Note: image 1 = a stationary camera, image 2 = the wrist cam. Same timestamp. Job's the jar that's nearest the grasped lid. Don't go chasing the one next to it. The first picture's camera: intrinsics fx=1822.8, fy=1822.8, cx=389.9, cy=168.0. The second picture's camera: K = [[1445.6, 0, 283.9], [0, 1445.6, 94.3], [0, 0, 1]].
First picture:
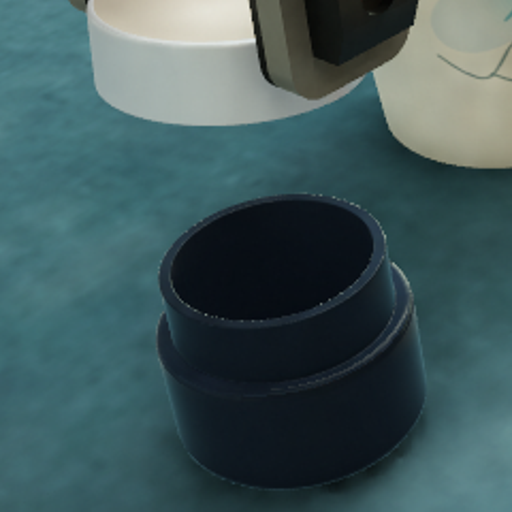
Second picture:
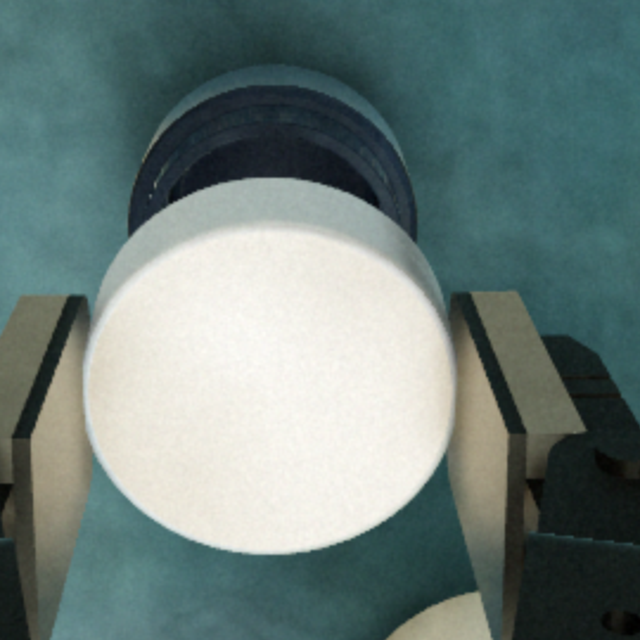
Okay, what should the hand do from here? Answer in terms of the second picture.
Swing the grasped lid's tail end 9 degrees towards the camera, pivoting on its leading end. Then slide it straight on.

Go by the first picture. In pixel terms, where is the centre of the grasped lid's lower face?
(232, 70)

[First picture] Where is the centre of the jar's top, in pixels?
(271, 257)

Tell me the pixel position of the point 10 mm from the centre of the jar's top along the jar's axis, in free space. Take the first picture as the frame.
(260, 204)

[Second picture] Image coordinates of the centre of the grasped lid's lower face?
(270, 340)

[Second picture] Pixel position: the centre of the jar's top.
(271, 251)

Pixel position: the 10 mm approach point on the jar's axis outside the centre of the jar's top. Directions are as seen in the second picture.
(270, 274)

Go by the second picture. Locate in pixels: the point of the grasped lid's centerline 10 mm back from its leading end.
(270, 387)

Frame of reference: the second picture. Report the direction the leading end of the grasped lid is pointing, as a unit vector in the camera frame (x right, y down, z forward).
[-0.01, -0.33, 0.94]

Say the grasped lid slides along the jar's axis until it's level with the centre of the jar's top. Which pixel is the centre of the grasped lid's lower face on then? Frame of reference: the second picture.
(274, 253)

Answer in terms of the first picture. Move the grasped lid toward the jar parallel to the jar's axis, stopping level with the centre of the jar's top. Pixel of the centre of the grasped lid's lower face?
(271, 255)
